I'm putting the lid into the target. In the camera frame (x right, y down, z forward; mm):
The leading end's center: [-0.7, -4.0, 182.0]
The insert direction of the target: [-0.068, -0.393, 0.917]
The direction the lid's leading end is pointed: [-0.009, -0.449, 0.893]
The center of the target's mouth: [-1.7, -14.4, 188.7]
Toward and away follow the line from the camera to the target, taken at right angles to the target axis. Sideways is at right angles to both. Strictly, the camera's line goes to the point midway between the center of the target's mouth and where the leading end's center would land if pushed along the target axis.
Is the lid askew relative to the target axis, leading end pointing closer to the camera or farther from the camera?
Closer

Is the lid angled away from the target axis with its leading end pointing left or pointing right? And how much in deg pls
Right, 4°

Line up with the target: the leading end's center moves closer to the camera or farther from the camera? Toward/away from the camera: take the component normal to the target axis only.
Closer
